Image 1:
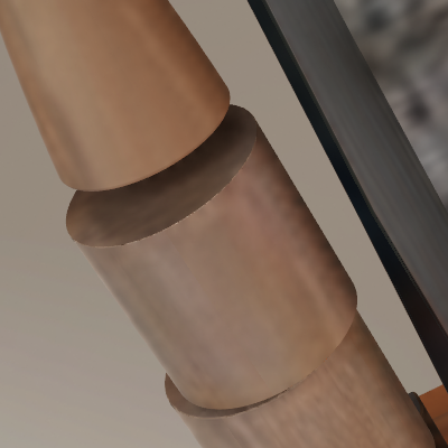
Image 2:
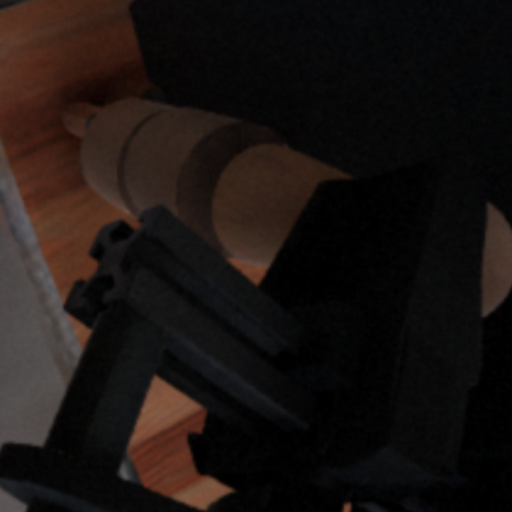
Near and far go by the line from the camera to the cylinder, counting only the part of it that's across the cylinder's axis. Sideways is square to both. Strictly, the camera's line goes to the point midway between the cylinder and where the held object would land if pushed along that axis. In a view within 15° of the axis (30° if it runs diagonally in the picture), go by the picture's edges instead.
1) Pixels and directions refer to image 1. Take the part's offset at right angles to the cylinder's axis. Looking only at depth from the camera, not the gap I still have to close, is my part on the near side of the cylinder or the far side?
It's on the near side.
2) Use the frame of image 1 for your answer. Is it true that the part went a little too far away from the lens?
No
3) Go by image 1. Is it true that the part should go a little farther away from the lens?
Yes
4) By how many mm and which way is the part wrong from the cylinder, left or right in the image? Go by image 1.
1 mm right
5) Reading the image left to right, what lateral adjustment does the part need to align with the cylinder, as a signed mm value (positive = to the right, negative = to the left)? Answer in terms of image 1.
-1 mm
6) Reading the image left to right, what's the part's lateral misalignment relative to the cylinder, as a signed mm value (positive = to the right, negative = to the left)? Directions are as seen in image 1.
+1 mm
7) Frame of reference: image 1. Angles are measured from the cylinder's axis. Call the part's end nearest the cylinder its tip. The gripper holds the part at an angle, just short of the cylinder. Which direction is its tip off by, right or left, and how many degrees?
Left, 4 degrees
